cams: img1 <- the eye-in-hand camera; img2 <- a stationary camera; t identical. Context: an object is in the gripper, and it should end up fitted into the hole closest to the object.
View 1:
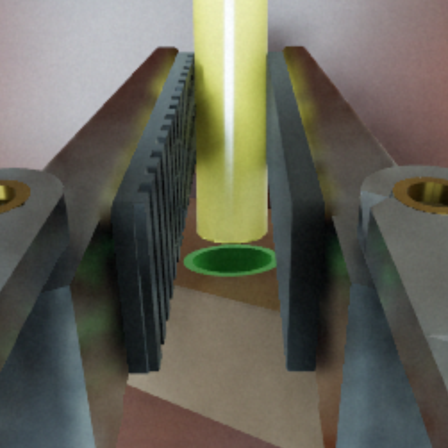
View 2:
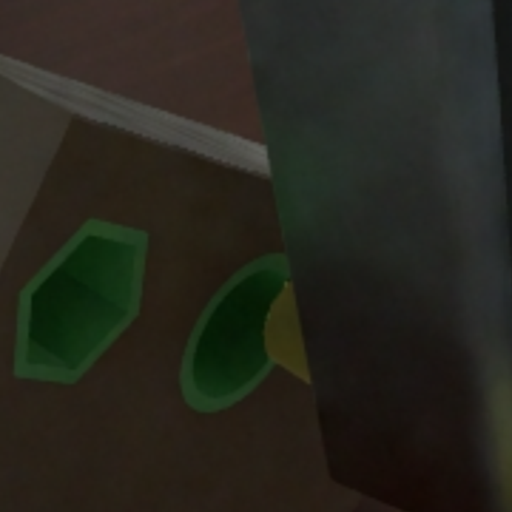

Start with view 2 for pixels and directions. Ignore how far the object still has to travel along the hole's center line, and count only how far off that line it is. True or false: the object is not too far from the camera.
True
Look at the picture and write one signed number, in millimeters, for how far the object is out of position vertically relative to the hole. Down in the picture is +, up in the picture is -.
-6.4 mm
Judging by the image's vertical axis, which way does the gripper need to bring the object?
Down
